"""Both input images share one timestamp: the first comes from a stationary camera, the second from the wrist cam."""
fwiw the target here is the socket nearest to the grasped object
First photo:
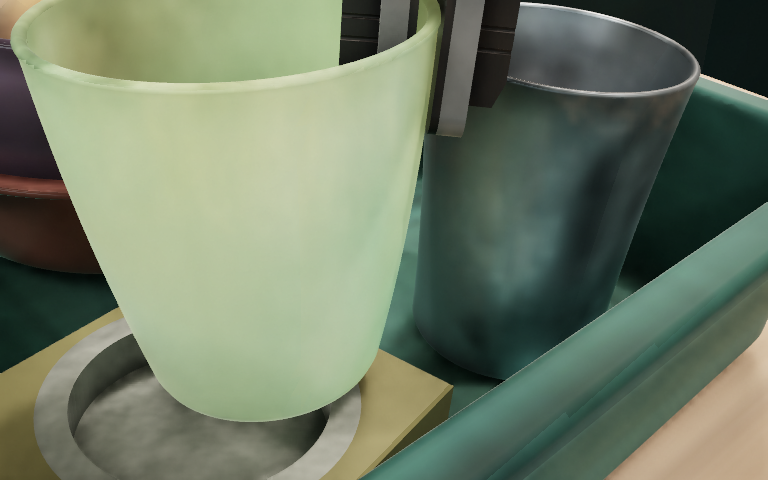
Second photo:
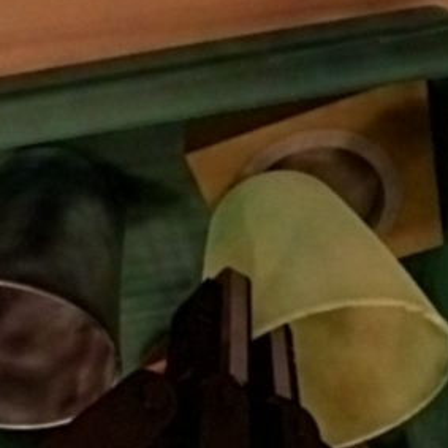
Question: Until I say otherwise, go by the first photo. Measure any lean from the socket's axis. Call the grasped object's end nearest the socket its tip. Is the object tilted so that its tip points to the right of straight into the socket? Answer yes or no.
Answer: yes

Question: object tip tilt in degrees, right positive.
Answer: 6

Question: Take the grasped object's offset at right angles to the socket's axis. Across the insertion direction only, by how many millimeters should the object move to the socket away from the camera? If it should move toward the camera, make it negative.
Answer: -10.9 mm

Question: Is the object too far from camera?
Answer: Yes

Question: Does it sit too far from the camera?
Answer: Yes.

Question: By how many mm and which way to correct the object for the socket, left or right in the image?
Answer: 14.7 mm left
